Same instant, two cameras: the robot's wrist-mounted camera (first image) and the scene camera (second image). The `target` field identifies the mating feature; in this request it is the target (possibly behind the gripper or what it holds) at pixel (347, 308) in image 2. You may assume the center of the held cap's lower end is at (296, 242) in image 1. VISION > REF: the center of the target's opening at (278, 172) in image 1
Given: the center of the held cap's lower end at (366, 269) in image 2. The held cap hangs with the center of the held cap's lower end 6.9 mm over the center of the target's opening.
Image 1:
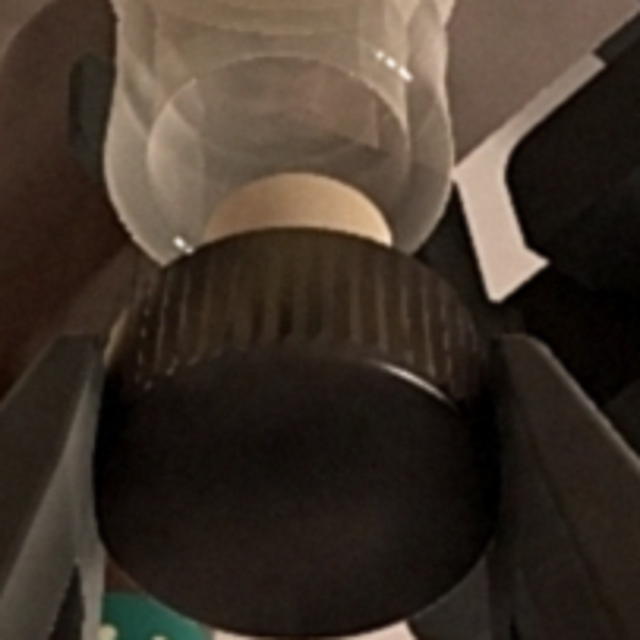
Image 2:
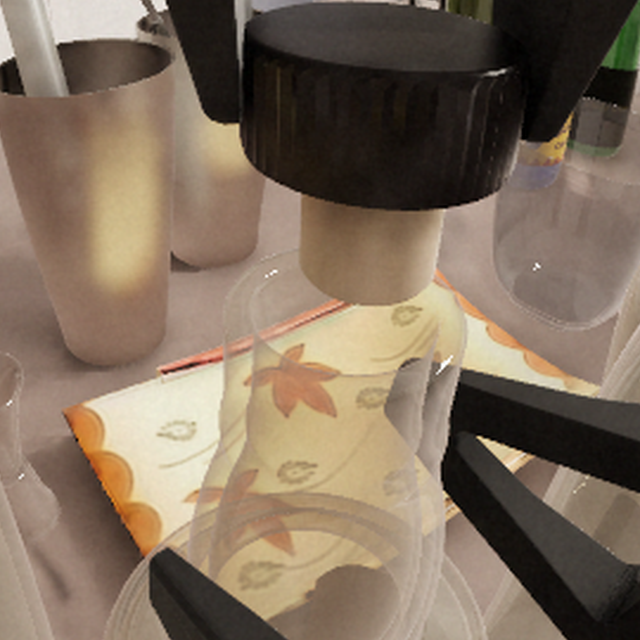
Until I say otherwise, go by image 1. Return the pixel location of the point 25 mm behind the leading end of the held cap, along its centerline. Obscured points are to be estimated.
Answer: (295, 481)
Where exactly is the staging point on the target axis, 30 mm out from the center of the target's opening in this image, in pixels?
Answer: (274, 443)
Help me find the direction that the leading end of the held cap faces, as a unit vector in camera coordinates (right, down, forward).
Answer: [0.01, -0.46, 0.89]
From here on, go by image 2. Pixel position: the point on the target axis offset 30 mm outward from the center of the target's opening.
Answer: (366, 66)
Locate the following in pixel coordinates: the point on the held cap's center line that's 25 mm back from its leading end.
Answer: (384, 52)
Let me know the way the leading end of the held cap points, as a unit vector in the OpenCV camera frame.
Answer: [0.05, 0.80, 0.60]
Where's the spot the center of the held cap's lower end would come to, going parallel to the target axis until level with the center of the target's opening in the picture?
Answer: (360, 318)
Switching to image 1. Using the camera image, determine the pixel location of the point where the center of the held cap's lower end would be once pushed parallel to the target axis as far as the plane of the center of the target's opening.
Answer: (296, 189)
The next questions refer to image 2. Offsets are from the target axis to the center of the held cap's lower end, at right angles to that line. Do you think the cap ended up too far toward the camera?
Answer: Yes
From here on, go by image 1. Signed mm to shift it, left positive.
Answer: 1.6 mm
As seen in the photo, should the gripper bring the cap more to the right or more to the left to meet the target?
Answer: It should bring it more to the left.
